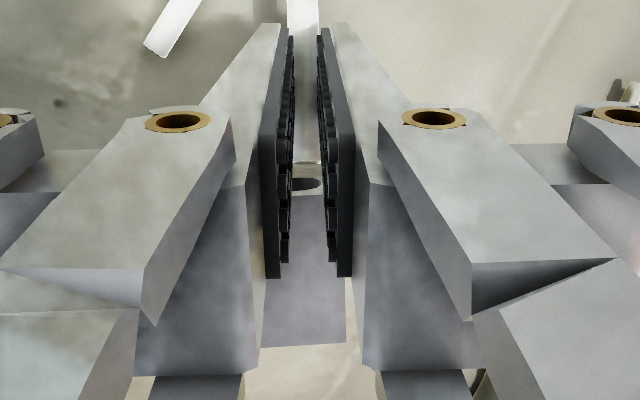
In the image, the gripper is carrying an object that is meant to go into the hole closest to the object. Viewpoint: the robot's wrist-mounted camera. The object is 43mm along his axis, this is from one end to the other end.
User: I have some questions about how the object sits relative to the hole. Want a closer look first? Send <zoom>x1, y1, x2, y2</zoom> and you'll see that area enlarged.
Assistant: <zoom>210, 40, 420, 250</zoom>
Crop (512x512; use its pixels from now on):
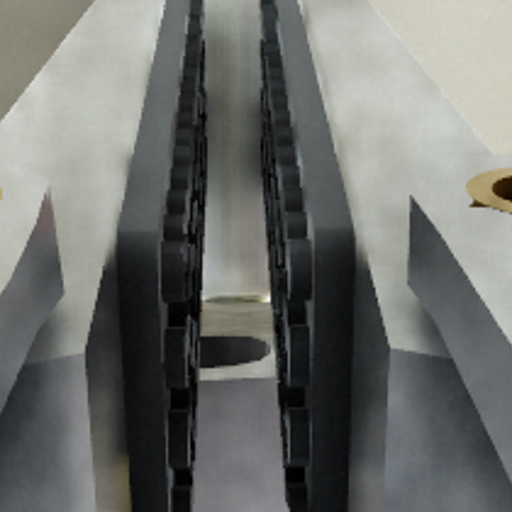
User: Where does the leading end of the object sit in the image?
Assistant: (237, 300)
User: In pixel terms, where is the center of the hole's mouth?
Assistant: (201, 352)
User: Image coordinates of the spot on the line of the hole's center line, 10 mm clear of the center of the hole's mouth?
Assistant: (195, 249)
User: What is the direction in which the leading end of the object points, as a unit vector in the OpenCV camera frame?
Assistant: [0.03, 1.00, -0.07]
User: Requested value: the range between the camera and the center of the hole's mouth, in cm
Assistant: 12.6 cm
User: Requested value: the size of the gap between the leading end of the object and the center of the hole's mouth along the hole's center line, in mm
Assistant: 3.2 mm
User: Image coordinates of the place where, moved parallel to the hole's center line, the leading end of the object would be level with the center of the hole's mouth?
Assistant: (239, 331)
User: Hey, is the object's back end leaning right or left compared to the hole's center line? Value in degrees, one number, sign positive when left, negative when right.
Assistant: -1
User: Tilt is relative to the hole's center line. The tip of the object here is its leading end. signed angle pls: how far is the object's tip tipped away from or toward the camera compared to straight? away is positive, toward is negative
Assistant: -21°
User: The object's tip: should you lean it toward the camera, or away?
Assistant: away
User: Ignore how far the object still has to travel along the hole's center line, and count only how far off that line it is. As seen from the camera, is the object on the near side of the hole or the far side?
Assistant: far
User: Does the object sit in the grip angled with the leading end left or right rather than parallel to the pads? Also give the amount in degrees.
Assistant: right, 1 degree
